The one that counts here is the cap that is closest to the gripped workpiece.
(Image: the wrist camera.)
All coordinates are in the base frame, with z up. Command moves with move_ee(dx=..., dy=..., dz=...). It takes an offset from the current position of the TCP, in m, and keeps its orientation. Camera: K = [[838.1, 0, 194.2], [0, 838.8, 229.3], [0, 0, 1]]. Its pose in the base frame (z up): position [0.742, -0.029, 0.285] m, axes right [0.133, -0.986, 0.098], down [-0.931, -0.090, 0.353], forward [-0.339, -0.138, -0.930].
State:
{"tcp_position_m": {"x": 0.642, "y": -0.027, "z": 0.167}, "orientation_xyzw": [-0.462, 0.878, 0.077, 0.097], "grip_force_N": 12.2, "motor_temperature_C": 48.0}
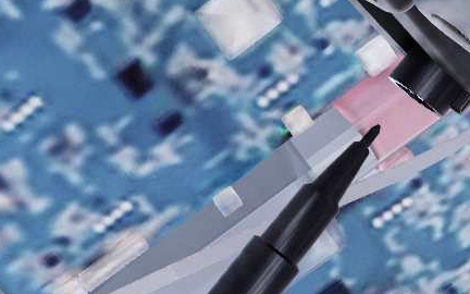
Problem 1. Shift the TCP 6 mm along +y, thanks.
move_ee(dx=0.000, dy=0.006, dz=0.000)
